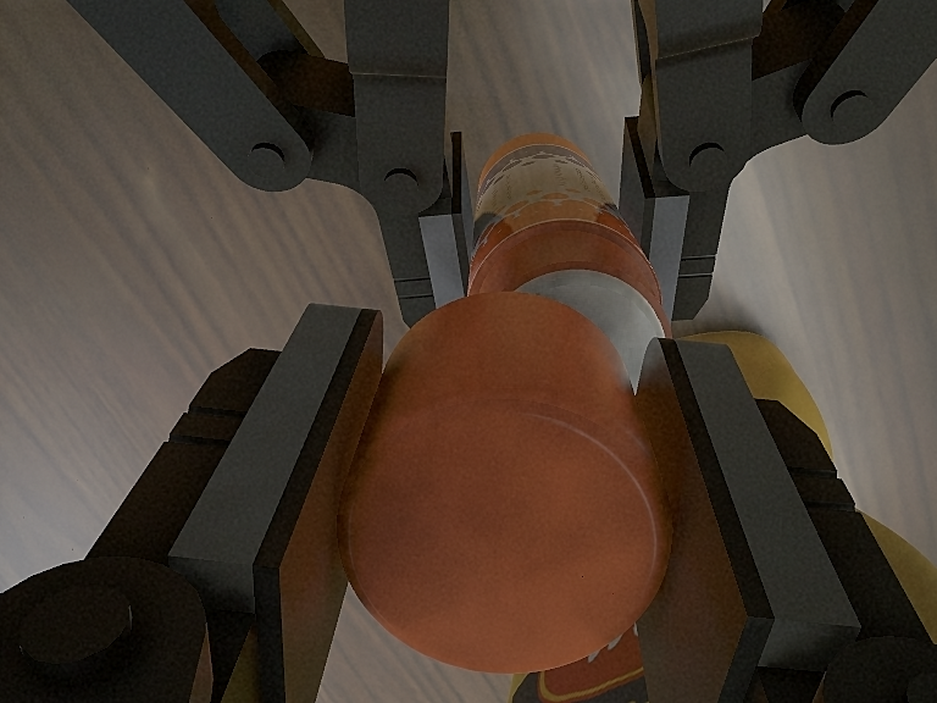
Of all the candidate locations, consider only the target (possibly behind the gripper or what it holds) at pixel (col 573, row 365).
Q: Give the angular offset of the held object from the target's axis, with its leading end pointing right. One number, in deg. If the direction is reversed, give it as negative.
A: 0
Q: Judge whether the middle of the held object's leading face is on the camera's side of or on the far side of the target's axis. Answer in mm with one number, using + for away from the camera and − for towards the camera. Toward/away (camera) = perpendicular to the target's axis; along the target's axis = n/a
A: -1
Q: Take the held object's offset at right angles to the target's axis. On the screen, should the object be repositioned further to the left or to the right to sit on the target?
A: It should be repositioned further to the right.
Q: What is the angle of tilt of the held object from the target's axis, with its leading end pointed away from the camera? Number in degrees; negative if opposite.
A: 1
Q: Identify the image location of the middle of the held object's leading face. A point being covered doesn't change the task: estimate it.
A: (504, 412)
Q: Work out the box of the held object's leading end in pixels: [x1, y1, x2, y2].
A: [378, 290, 633, 520]
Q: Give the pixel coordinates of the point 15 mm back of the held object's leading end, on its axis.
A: (503, 486)
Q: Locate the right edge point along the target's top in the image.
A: (668, 356)
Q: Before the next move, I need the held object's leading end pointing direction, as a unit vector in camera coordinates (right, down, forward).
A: [0.05, -0.38, 0.93]
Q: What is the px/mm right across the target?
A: 8.3
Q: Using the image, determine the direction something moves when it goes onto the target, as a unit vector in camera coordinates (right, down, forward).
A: [0.04, -0.39, 0.92]
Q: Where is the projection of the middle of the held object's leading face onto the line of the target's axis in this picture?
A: (582, 413)
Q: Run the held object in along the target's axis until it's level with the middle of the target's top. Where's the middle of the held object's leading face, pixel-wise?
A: (504, 363)
